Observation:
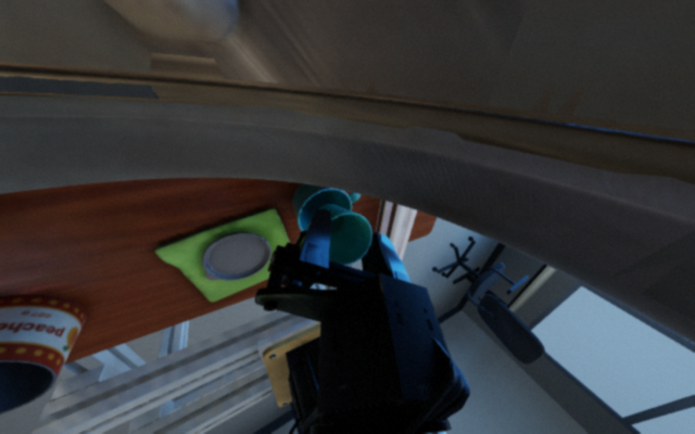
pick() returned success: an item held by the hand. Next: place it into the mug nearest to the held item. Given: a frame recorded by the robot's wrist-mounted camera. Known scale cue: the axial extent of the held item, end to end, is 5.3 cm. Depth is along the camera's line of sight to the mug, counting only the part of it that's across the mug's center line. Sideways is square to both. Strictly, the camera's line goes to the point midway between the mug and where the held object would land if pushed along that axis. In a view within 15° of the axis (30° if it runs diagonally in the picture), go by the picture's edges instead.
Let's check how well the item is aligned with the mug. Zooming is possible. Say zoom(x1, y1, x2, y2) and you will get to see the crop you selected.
zoom(260, 140, 390, 270)
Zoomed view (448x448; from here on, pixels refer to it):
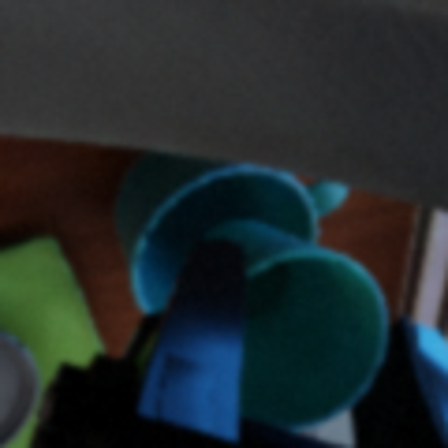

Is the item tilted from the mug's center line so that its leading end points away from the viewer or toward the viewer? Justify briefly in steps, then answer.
Leading end at (239, 271)
50 mm back along its center line: (295, 339)
If it were straight, that would be at (329, 386)
The difference has a component of 47.8 px toward the viewer
At about 2.79 px/mm, that's 47.8 / 2.79 = 17.1 mm
Its back end leans asin(17.1 / 50) = 20° that way, so its leading end points away from the viewer
Final answer: Away

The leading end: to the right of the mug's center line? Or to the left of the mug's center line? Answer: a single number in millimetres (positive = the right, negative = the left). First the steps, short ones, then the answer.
Leading end at (239, 271), mug at (230, 259)
Gap along the axis ≈ 6.8 mm
Pushed straight in, it lands at (230, 258)
Its miss has a component of 0.3 px to the left
Scale that way ≈ 3.48 px/mm
Offset = 0.3 / 3.48 = 0.1 mm
Final answer: -0.1
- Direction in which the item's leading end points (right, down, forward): [-0.32, -0.28, 0.90]
